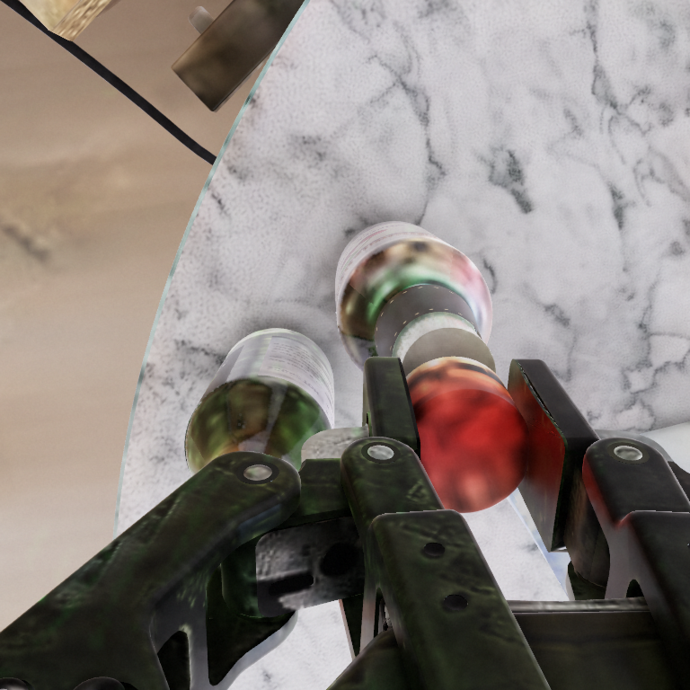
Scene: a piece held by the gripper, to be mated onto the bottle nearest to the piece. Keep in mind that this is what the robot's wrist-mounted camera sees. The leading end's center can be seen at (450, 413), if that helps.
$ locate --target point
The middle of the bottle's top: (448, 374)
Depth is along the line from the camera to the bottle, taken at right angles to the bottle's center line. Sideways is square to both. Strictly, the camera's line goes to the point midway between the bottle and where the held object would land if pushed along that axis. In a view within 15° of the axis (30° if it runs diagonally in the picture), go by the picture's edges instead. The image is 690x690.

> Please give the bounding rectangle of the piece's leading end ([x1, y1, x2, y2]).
[390, 356, 509, 469]

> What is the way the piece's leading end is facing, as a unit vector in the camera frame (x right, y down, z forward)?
[-0.04, -0.27, 0.96]

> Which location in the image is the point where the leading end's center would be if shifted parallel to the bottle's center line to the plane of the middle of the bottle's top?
(442, 397)

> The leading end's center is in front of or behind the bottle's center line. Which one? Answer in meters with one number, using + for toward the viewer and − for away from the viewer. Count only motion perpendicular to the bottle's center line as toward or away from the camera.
-0.0039

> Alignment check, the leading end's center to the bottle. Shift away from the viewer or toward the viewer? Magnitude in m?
0.0039 m toward
